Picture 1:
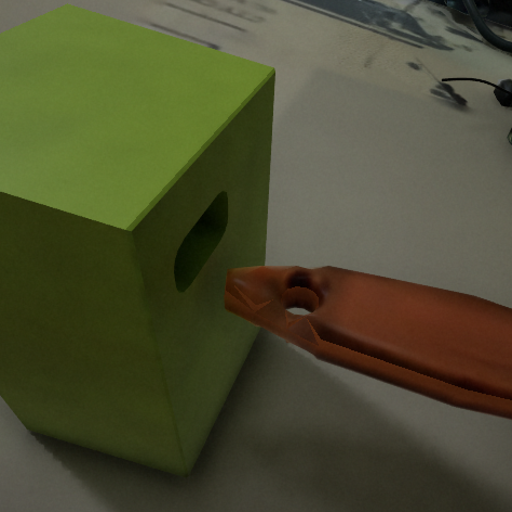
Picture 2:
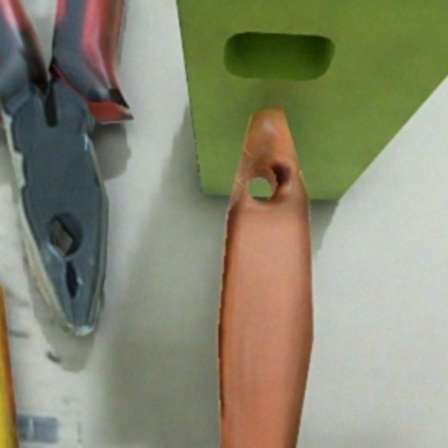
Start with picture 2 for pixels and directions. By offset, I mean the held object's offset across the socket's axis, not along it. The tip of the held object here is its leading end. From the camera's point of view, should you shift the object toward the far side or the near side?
The near side

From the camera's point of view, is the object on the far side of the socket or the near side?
The far side

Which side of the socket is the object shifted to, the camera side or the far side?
The far side, 11 mm.
